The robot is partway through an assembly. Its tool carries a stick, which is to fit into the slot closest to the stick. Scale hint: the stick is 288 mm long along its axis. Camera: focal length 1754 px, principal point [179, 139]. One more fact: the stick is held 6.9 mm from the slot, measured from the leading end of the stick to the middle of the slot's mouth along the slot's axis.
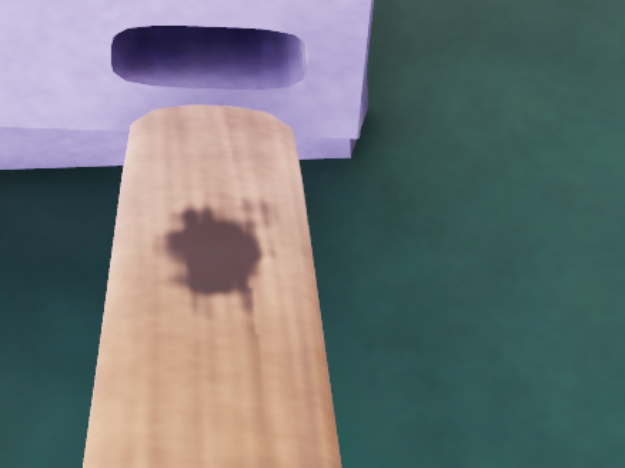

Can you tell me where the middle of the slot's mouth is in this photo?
[209, 58]
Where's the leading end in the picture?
[212, 110]
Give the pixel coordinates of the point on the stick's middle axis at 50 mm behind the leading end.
[212, 320]
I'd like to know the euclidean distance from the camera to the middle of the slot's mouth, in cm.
24.3 cm
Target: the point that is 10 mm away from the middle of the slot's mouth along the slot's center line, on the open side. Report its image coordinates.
[209, 97]
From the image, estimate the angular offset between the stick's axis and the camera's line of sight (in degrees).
28°
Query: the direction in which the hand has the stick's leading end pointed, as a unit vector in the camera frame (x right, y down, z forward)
[0.02, -0.48, 0.88]
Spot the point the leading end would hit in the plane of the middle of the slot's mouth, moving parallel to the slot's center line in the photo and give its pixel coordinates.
[212, 83]
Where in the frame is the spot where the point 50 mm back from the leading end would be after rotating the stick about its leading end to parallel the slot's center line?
[211, 353]
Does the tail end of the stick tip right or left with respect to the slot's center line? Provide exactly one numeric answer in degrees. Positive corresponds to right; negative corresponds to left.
0
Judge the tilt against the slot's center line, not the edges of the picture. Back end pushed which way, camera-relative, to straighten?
Away from the camera.
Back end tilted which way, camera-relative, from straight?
Toward the camera.
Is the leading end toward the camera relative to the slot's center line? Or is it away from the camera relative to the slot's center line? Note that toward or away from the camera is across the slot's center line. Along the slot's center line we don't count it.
away
